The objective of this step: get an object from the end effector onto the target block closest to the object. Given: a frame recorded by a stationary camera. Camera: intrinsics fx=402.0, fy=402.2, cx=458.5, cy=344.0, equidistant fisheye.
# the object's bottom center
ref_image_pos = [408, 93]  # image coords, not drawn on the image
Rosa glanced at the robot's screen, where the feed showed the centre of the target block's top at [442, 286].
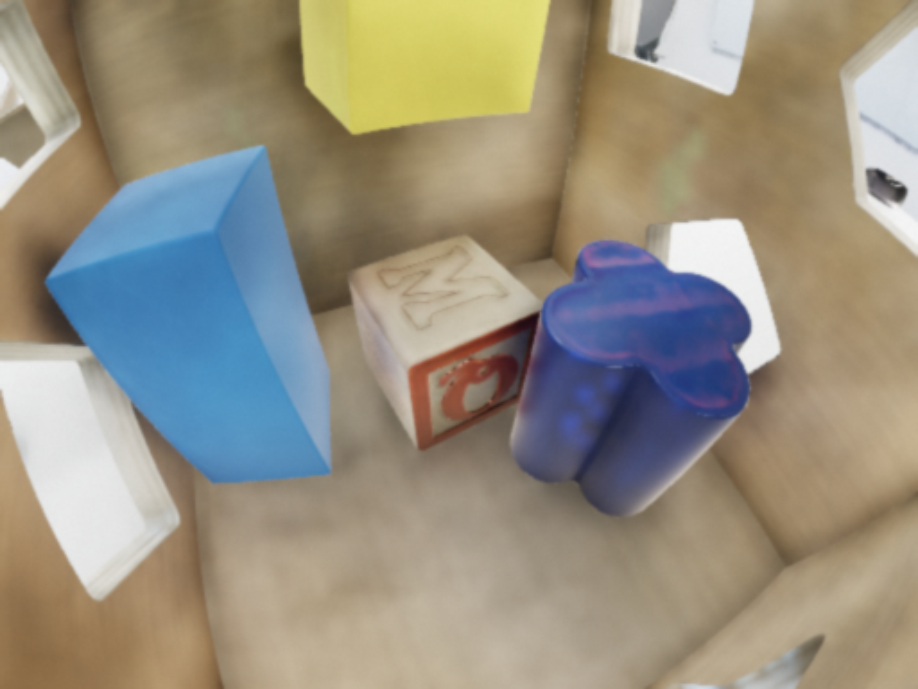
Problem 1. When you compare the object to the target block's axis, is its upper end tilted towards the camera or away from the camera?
towards
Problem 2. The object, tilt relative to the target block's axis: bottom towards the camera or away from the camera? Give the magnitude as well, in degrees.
5 deg away
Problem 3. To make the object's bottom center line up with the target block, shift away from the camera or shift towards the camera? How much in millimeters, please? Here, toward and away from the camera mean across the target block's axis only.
11.7 mm towards
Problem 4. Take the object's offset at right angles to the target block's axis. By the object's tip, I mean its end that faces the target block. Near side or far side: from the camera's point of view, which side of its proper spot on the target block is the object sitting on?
Far side
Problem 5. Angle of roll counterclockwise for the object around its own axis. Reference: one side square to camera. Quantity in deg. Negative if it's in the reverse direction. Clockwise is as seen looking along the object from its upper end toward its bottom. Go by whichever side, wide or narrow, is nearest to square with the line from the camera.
25
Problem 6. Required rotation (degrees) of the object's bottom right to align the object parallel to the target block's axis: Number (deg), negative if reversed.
4
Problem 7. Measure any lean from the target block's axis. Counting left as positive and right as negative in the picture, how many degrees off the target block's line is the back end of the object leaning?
-4°
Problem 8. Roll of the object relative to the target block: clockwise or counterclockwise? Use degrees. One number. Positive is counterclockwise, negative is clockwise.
0
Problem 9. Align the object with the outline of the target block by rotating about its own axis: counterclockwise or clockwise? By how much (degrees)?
0 deg
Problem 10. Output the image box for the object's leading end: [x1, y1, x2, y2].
[304, 69, 530, 136]
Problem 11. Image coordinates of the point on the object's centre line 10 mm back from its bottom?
[410, 39]
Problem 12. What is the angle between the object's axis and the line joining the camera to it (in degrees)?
73
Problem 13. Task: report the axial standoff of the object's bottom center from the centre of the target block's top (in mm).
34.7
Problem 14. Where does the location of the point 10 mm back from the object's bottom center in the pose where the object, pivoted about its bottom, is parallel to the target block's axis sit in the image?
[406, 38]
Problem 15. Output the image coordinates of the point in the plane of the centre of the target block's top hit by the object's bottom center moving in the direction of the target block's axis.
[415, 253]
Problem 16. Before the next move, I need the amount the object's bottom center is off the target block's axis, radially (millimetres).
12.8
